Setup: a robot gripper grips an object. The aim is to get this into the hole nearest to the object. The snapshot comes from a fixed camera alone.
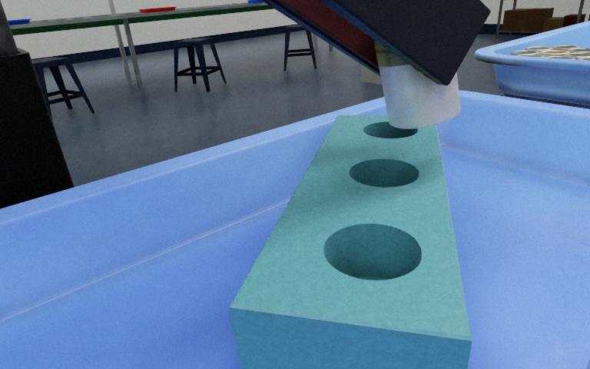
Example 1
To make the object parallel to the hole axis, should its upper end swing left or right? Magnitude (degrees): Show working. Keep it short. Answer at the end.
Bottom at (424, 116)
10 mm back along its center line: (419, 87)
If it were straight, that would be at (426, 86)
The difference has a component of 6.4 px left
At about 3.21 px/mm, that's 6.4 / 3.21 = 2.0 mm
Its upper end leans asin(2.0 / 10) = 12° that way, so its bottom points right
Answer: Right, 12°
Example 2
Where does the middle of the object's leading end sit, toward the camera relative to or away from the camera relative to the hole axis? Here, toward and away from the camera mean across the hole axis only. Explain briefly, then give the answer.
Bottom at (424, 116), hole at (383, 172)
Gap along the axis ≈ 17.8 mm
Pushed straight in, it lands at (420, 165)
Its miss has a component of 8.4 px away from the camera
Scale that way ≈ 1.14 px/mm
Offset = 8.4 / 1.14 = 7.4 mm
Answer: Away
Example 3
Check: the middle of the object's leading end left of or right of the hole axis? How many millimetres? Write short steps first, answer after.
Bottom at (424, 116), hole at (383, 172)
Gap along the axis ≈ 17.8 mm
Pushed straight in, it lands at (420, 165)
Its miss has a component of 36.4 px right
Scale that way ≈ 2.95 px/mm
Offset = 36.4 / 2.95 = 12.3 mm
Answer: Right, 12.3 mm
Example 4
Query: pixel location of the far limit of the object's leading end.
(423, 106)
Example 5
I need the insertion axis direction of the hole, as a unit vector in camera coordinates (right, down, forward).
[0.07, 0.90, 0.43]
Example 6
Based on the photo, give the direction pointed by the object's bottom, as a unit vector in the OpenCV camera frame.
[0.26, 0.88, 0.39]
